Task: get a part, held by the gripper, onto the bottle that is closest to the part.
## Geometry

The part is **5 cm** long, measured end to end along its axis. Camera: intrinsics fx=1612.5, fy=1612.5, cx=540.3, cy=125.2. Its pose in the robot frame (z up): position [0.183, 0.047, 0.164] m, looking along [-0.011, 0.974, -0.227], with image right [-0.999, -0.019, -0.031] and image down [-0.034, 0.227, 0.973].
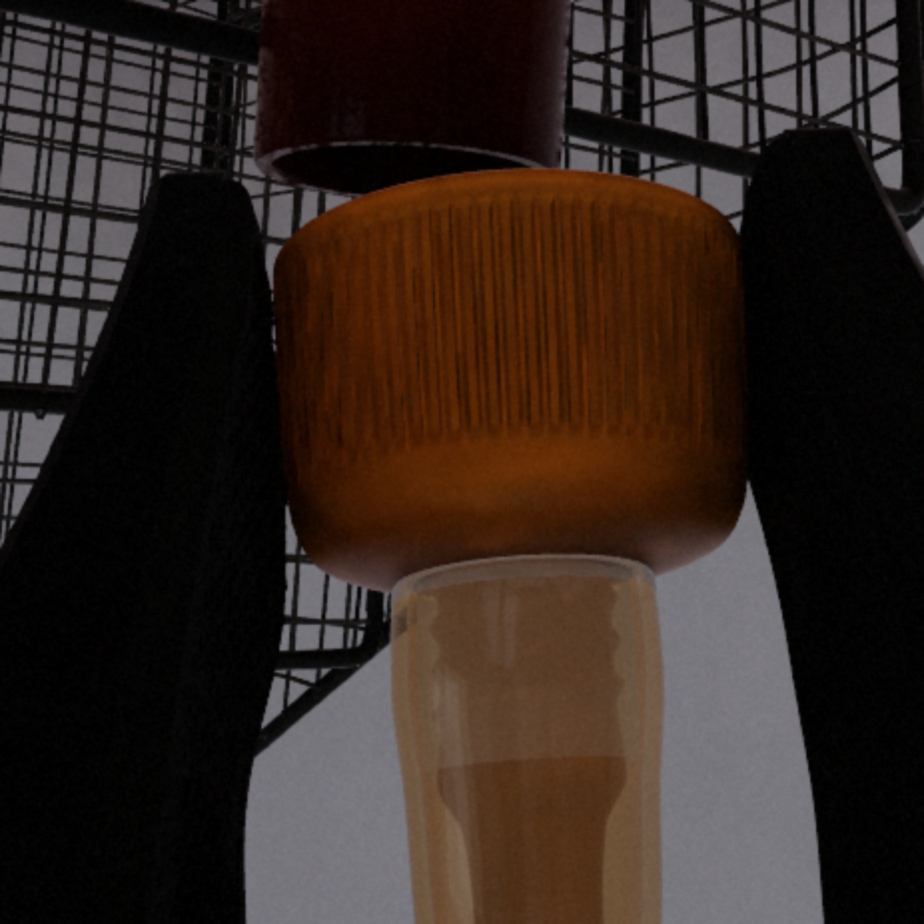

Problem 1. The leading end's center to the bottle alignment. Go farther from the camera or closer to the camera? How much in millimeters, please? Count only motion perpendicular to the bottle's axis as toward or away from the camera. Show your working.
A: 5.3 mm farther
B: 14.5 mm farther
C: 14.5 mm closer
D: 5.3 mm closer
Leading end at (508,262), bottle at (407,174)
Gap along the axis ≈ 8.9 mm
Pushed straight on, it lands at (512,138)
Its miss has a component of 39.7 px closer to the camera
Scale that way ≈ 2.73 px/mm
Offset = 39.7 / 2.73 = 14.5 mm
Answer: B
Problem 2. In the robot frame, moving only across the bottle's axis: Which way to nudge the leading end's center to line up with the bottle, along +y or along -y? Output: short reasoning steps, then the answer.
Move right ≈ -7.8 mm, along [-1.00, 0.04, 0.00]
Move farther from the camera ≈ 14.6 mm, along [0.04, 1.00, 0.00]
y: -7.8 × 0.04 + 14.6 × 1.0 = 14.3 mm
Answer: +y
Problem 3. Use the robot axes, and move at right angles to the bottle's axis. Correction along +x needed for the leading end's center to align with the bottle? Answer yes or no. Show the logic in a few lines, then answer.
Move right ≈ -7.8 mm, along [-1.00, 0.04, 0.00]
Move farther from the camera ≈ 14.6 mm, along [0.04, 1.00, 0.00]
x: -7.8 × -1.0 + 14.6 × 0.04 = 8.4 mm
Answer: Yes
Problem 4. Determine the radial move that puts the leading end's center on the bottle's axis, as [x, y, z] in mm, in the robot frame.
[8.4, 14.2, 0.0]
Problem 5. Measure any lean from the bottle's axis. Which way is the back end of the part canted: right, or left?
It's canted right.
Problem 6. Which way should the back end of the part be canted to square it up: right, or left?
It should be canted left.
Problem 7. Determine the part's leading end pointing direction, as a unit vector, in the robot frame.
[0.09, 0.22, -0.97]
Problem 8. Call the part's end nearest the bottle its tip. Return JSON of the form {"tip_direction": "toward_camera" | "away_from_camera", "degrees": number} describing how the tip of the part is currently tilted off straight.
{"tip_direction": "away_from_camera", "degrees": 13}
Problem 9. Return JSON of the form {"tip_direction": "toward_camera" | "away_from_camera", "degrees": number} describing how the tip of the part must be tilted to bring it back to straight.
{"tip_direction": "toward_camera", "degrees": 13}
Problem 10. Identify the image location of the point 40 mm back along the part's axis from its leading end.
(544,893)
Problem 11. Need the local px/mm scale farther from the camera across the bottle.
2.5
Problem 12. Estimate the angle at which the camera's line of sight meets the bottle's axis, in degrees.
79°
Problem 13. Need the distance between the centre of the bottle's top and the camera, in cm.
12.9 cm
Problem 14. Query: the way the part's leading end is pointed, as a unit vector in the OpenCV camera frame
[-0.06, -0.90, 0.44]
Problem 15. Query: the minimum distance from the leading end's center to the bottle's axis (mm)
16.5 mm
